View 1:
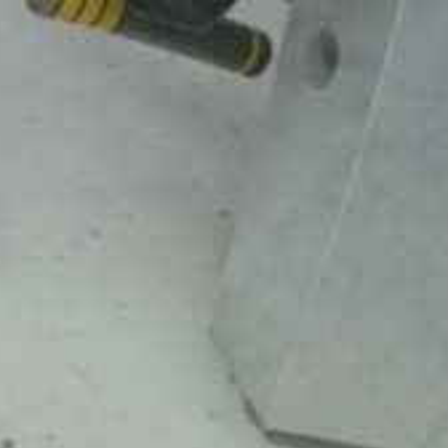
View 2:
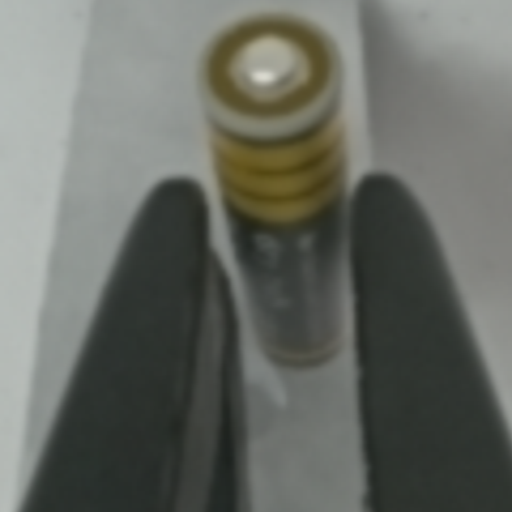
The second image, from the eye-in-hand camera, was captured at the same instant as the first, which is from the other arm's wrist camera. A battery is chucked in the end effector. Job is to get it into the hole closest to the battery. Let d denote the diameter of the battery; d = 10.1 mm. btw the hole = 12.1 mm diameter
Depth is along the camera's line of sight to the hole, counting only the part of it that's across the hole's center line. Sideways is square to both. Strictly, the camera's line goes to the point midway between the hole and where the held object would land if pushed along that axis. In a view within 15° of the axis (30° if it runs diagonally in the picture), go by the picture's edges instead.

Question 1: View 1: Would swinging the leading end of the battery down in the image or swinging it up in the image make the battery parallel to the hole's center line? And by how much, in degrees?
6 degrees up
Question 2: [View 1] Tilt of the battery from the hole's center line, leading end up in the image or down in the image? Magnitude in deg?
6 degrees down
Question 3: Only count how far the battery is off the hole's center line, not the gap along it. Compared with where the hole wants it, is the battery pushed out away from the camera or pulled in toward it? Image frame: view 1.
Pushed out
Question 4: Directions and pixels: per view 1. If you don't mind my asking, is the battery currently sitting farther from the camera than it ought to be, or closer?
farther
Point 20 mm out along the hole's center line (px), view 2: [253, 288]
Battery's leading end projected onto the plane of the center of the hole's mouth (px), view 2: [288, 368]
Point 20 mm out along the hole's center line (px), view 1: [213, 29]
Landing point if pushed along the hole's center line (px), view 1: [301, 67]
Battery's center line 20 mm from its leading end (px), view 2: [290, 231]
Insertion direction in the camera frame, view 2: [-0.14, 0.63, 0.76]
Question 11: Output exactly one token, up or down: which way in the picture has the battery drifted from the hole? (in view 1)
down
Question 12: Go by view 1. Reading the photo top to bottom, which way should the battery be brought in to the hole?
Toward the top
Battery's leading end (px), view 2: [302, 327]
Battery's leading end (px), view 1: [258, 55]
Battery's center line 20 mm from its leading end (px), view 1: [163, 22]
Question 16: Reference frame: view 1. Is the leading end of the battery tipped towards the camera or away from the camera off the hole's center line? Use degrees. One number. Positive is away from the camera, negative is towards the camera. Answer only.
14
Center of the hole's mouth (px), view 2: [227, 393]
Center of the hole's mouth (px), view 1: [321, 59]
